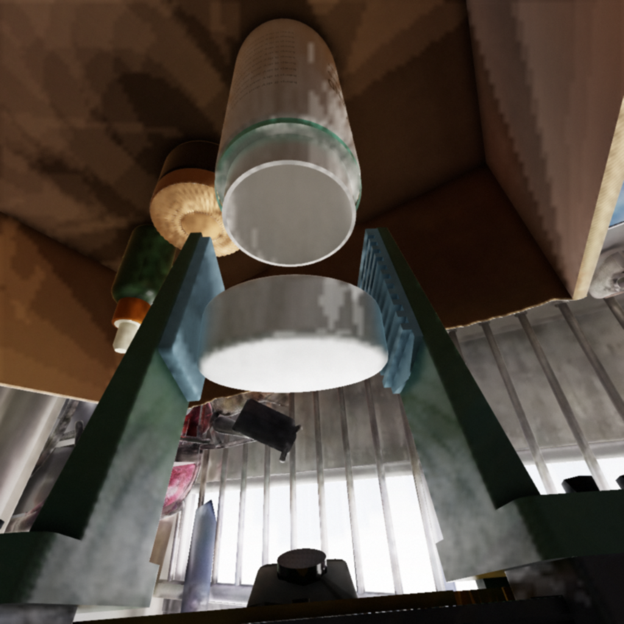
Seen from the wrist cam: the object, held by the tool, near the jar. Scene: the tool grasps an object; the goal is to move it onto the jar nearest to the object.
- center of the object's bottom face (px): (293,321)
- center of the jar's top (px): (290,223)
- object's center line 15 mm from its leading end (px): (294,370)
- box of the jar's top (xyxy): [221, 159, 356, 266]
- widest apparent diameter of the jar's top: 135 px
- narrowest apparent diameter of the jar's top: 106 px
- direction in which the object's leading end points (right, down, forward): [-0.05, -0.89, 0.46]
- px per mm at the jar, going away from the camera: 2.4
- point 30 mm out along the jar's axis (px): (292,299)
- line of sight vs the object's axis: 64°
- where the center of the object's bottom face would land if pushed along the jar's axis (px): (291,243)
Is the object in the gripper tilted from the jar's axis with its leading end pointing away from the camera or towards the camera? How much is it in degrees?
towards, 5°
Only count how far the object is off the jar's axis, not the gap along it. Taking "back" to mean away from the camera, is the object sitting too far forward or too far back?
too far back
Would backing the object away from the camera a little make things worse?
Yes
